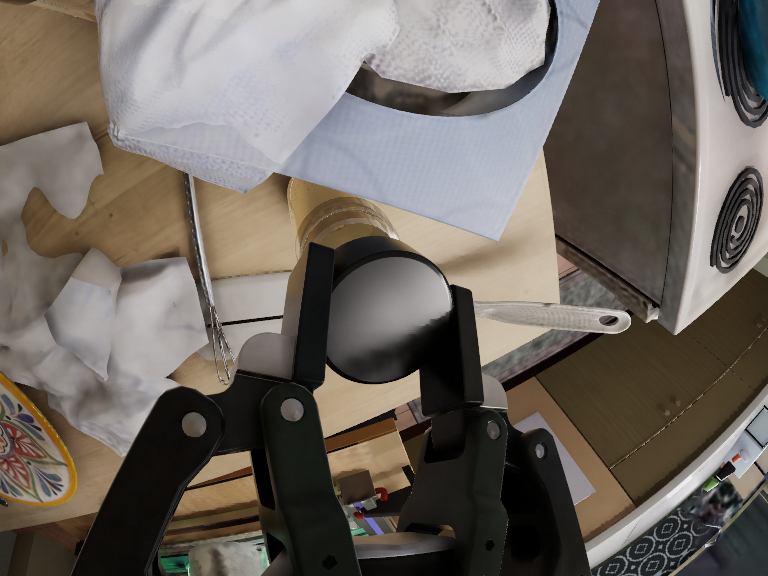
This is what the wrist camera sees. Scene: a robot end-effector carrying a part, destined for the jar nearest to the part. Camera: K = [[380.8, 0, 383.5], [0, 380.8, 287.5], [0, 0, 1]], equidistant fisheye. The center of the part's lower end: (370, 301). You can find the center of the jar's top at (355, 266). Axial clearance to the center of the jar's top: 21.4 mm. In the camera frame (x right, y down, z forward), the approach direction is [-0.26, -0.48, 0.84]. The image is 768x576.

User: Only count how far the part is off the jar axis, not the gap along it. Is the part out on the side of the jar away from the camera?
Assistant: Yes
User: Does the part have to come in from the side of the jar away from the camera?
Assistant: Yes
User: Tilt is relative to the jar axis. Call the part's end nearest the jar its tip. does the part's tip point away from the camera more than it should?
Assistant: yes
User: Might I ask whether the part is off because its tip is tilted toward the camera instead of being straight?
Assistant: No
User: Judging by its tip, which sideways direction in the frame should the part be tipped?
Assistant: Right
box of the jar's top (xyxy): [304, 217, 404, 309]
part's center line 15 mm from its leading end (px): (387, 322)
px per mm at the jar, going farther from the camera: 2.5
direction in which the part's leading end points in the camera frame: [-0.34, -0.35, 0.87]
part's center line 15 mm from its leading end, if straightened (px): (383, 329)
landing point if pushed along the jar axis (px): (356, 270)
